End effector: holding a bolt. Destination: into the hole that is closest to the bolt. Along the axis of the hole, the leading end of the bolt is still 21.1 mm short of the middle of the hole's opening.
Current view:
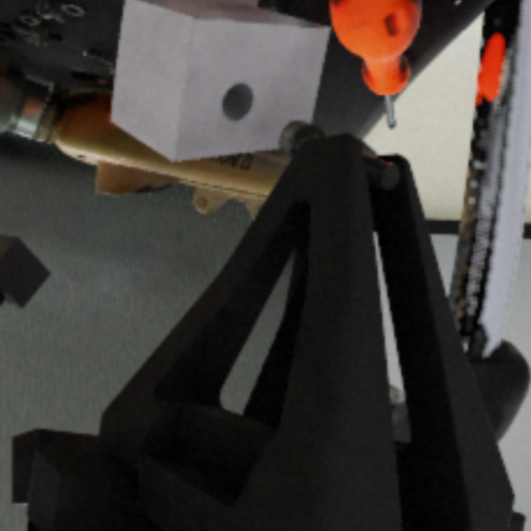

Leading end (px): [294, 138]
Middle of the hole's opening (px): [238, 102]
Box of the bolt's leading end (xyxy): [277, 119, 309, 158]
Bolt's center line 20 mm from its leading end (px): [348, 160]
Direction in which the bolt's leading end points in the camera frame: [-0.62, -0.26, 0.74]
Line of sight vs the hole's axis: 43 degrees
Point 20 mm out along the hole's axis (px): [290, 126]
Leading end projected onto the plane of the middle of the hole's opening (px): [238, 112]
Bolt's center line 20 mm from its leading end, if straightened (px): [356, 169]
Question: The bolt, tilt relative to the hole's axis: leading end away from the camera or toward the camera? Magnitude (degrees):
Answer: Away, 11 degrees
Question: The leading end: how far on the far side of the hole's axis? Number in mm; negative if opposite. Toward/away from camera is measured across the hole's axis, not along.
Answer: 1.8
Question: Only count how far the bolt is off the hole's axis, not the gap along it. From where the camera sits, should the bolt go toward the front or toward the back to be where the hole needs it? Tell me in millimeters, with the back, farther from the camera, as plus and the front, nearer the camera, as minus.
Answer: -1.8 mm
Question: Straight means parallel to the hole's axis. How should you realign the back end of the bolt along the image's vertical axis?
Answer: Tilt it down
